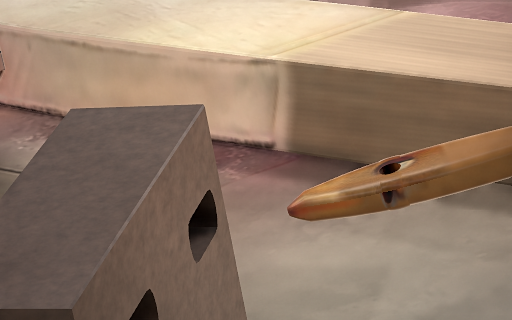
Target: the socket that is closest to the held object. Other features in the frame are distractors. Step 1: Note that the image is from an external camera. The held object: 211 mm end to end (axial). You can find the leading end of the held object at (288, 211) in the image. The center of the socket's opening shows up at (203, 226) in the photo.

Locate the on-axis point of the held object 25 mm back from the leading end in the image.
(371, 189)

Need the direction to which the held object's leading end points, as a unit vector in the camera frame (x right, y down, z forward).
[-0.95, 0.26, 0.15]

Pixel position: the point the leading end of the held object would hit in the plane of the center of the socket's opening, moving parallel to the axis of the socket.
(204, 212)

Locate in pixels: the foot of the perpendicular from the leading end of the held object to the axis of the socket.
(287, 224)

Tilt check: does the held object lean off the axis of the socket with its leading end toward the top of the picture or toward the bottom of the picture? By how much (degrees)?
14.1 degrees down

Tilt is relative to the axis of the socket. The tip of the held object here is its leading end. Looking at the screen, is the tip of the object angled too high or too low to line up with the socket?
Too low

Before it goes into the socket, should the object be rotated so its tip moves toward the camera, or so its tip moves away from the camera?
It should be rotated so its tip moves away from the camera.

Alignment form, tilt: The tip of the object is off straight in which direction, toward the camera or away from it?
The tip is off straight by 8.9° toward the camera.
